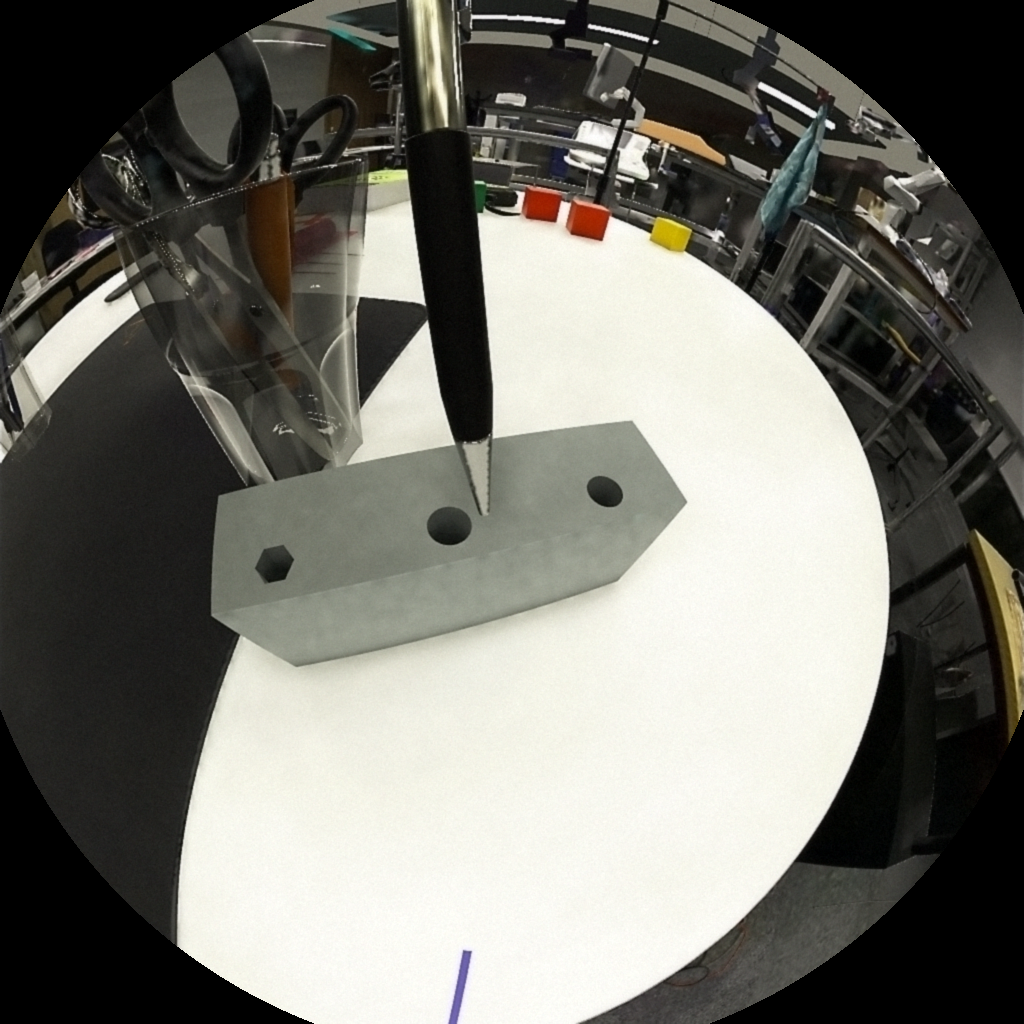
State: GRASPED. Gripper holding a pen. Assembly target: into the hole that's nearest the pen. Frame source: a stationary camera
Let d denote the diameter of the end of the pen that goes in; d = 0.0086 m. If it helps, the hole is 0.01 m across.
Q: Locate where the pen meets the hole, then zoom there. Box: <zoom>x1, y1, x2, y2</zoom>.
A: <zoom>420, 370, 640, 590</zoom>
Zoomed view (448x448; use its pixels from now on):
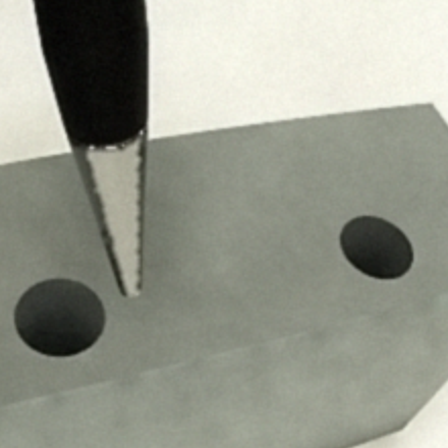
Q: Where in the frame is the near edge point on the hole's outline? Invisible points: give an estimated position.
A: (55, 356)
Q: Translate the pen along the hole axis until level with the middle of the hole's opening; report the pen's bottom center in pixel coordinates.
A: (125, 324)
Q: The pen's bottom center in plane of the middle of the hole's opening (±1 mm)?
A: No
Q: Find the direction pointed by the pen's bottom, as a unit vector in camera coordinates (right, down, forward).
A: [0.06, 0.71, 0.70]
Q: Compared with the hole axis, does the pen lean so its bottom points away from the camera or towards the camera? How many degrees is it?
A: 12 deg towards
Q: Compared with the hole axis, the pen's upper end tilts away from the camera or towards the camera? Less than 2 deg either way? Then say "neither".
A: Away
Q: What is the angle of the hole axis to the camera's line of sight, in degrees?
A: 31
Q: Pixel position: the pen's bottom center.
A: (131, 291)
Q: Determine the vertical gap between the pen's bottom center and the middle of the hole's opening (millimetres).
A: 6.5
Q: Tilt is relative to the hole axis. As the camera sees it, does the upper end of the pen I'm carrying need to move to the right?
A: Yes
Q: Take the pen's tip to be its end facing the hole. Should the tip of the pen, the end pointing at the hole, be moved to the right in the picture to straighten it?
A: No
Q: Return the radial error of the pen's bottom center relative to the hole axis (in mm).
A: 7.3
